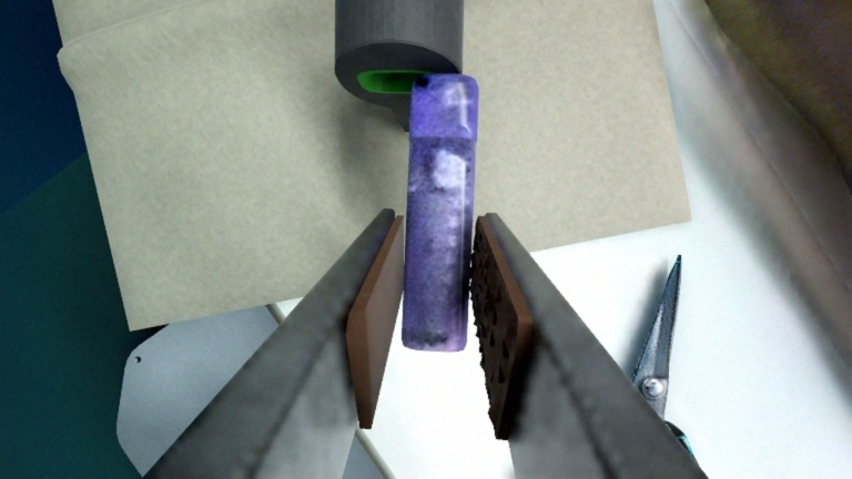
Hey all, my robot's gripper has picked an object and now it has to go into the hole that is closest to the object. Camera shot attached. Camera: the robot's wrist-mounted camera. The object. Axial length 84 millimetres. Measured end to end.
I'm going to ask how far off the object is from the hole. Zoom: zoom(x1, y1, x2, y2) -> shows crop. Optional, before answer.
zoom(240, 0, 620, 380)
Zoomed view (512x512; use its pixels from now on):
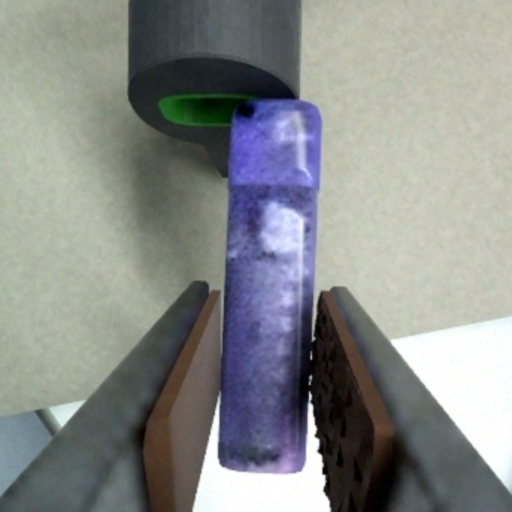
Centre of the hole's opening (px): (215, 111)
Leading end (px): (276, 109)
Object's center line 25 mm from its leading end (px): (272, 217)
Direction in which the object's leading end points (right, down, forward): [0.04, -1.00, -0.03]
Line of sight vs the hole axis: 63 degrees
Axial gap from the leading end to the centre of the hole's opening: 1 mm
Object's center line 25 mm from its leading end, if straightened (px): (274, 217)
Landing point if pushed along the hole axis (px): (277, 104)

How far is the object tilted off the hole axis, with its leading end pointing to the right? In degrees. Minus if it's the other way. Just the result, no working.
1

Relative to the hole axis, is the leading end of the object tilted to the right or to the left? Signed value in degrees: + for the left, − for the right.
-1

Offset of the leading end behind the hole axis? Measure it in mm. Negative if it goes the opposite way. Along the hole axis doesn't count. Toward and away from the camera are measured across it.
-4

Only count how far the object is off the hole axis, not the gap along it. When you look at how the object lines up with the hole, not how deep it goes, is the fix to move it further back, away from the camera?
Yes

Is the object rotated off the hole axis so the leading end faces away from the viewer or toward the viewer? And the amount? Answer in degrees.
0 degrees
